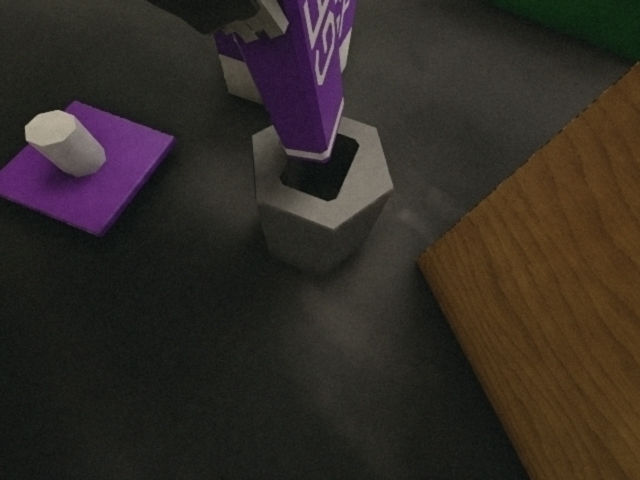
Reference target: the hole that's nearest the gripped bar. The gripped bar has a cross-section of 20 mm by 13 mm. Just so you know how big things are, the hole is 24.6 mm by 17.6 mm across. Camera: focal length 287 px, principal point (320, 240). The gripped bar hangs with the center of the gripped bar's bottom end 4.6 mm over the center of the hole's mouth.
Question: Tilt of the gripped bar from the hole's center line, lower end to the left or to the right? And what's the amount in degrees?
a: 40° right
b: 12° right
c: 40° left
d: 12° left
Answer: b
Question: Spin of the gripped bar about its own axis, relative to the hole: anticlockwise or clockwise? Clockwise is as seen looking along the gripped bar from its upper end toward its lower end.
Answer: Anticlockwise
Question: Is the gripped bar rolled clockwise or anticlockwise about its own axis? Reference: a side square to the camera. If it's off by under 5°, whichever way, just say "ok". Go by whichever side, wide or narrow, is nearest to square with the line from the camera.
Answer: Clockwise
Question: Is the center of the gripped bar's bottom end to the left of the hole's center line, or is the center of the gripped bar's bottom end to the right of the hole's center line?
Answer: Left
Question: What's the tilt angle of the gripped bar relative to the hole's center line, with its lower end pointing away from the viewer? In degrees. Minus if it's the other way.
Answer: 8
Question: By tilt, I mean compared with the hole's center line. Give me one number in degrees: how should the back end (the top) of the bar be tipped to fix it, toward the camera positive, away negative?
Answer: -8°
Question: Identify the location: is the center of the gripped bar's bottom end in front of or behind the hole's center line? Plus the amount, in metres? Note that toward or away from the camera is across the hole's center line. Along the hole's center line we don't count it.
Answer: Behind, 0.006 m
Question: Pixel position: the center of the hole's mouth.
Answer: (320, 160)
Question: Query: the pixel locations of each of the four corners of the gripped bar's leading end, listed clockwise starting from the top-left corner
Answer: (304, 102), (345, 107), (328, 166), (285, 159)
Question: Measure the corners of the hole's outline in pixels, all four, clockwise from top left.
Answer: (309, 122), (361, 141), (334, 204), (276, 182)
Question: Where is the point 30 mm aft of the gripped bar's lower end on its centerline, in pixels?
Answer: (291, 34)
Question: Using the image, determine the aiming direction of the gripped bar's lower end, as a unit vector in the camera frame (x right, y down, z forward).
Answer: [0.14, 0.28, 0.95]
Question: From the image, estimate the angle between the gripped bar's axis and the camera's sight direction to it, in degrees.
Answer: 38°
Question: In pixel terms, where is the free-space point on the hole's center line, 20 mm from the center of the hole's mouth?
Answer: (327, 105)
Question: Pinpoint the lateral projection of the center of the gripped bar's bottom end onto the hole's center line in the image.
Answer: (322, 150)
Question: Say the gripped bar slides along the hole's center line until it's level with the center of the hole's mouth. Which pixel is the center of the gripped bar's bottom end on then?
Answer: (315, 144)
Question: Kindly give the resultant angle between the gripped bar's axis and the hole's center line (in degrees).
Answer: 14°
